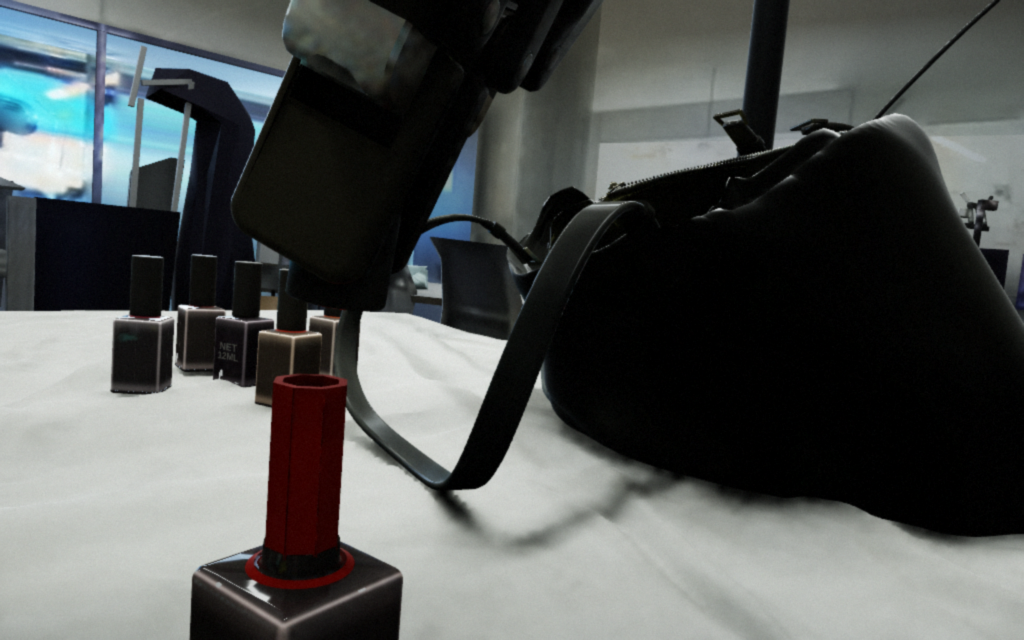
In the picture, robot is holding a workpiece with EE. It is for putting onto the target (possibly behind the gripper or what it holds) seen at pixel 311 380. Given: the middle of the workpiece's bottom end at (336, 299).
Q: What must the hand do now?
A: Swing the workpiece's rear end 5 deg left and 6 deg farther from the camera, pivoting on its bottom. Shift the workpiece 3 mm left and 2 mm closer to the camera. Then slide it straight on.
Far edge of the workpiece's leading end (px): (336, 290)
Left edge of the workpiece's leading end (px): (285, 291)
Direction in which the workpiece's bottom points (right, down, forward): [-0.20, 0.96, 0.17]
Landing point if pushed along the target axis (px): (330, 378)
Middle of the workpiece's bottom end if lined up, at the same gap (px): (316, 299)
